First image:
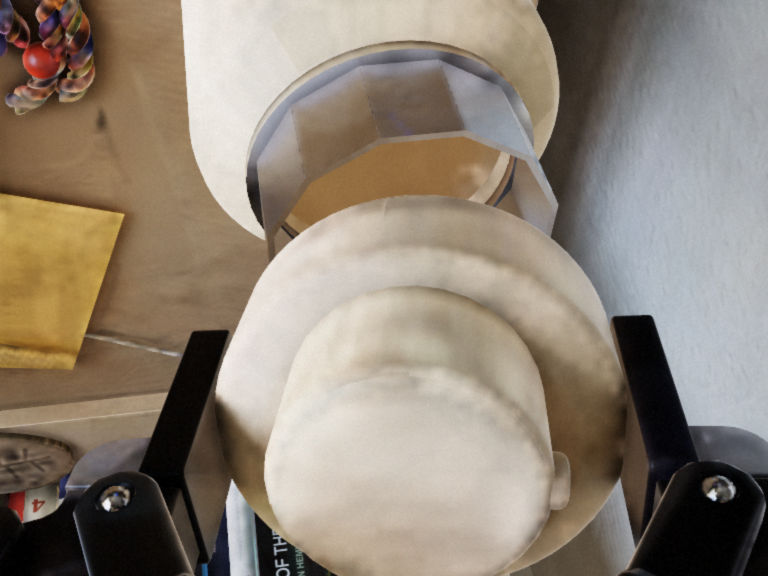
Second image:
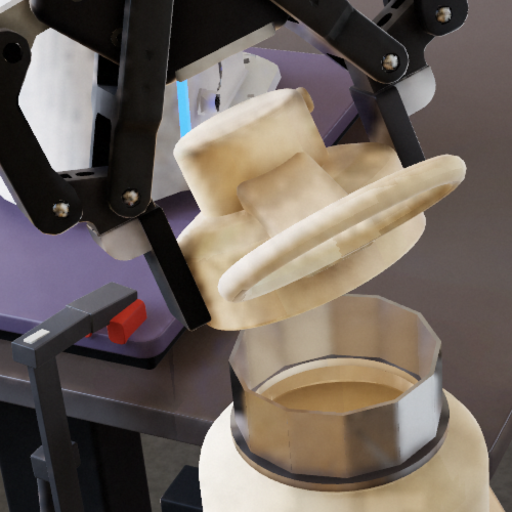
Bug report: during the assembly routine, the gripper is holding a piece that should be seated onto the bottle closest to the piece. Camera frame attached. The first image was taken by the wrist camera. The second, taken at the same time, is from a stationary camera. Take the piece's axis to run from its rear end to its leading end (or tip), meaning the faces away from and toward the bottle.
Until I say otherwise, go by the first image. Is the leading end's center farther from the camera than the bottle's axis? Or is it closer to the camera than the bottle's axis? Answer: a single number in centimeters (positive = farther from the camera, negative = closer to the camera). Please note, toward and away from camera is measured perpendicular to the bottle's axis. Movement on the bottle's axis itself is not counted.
-0.1
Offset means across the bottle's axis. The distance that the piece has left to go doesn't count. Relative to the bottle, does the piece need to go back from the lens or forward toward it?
Back from the lens, 1 mm.
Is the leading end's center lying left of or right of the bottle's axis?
Left
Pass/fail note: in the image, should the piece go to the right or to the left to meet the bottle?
To the right
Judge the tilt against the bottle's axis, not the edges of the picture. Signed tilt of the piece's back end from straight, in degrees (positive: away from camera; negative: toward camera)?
-23°
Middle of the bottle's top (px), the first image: (413, 247)
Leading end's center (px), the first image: (423, 362)
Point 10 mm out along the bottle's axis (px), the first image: (422, 282)
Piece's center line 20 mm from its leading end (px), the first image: (419, 427)
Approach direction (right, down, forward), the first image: [-0.19, -0.74, 0.65]
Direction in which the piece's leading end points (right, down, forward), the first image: [0.08, -0.48, 0.87]
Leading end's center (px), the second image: (314, 270)
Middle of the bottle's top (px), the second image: (333, 351)
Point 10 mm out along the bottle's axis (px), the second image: (332, 324)
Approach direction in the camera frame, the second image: [0.12, 0.82, 0.56]
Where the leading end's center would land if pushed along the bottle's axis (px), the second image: (320, 355)
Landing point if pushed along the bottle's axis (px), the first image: (393, 250)
